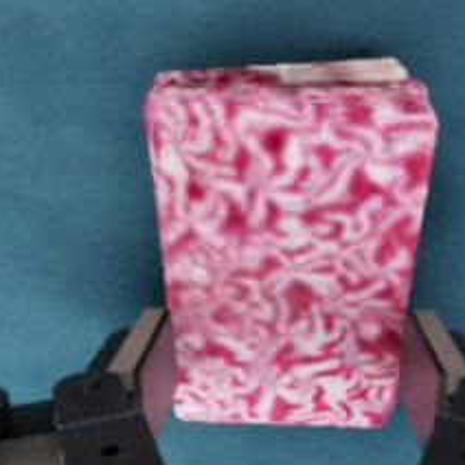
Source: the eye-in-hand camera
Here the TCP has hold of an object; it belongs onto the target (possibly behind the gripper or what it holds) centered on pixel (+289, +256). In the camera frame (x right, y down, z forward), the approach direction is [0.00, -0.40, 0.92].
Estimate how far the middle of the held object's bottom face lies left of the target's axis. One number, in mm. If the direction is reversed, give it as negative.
0
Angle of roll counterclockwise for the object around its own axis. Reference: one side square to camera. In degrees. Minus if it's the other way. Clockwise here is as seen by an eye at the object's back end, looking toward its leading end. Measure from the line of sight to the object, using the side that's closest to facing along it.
1
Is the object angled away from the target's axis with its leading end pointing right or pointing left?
Right
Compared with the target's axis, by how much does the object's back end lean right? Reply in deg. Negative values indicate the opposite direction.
-2
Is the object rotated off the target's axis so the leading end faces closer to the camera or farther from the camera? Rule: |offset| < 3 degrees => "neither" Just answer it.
Closer
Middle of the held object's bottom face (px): [288, 269]
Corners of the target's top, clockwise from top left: [154, 77], [415, 69], [397, 398], [188, 404]
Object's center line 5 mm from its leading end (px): [289, 280]
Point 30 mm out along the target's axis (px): [292, 308]
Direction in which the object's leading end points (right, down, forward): [0.01, -0.53, 0.85]
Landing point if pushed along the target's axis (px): [288, 257]
